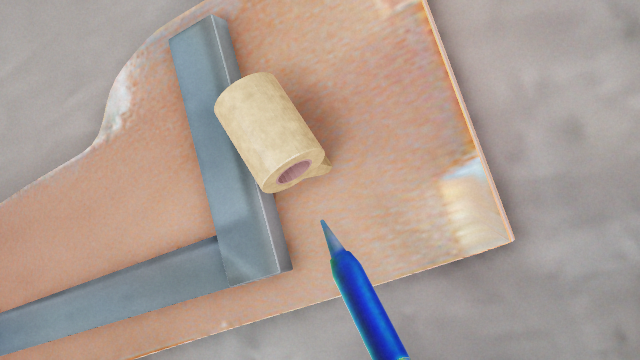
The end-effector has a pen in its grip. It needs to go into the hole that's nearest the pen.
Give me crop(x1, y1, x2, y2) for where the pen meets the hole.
crop(200, 90, 400, 290)
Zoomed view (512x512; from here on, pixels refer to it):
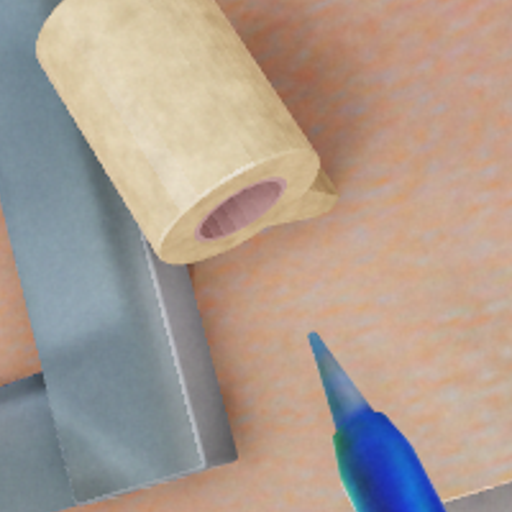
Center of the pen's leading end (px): [312, 334]
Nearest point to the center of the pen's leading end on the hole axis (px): [324, 341]
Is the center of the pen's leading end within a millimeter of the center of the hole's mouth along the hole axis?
No
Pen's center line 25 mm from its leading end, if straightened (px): [400, 473]
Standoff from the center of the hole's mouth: 0.026 m
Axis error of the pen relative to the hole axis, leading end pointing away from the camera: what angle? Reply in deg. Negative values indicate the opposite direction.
20
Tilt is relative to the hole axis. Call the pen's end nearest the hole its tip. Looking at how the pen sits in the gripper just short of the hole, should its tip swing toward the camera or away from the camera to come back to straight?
Its tip should swing 20° toward the camera.
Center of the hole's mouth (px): [240, 210]
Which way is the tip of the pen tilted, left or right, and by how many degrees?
Right, 5 degrees
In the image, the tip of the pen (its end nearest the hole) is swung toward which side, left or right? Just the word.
right
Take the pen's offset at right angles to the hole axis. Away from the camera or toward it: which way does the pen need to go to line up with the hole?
away
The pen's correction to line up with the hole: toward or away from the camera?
Away
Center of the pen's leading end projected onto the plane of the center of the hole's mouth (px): [225, 198]
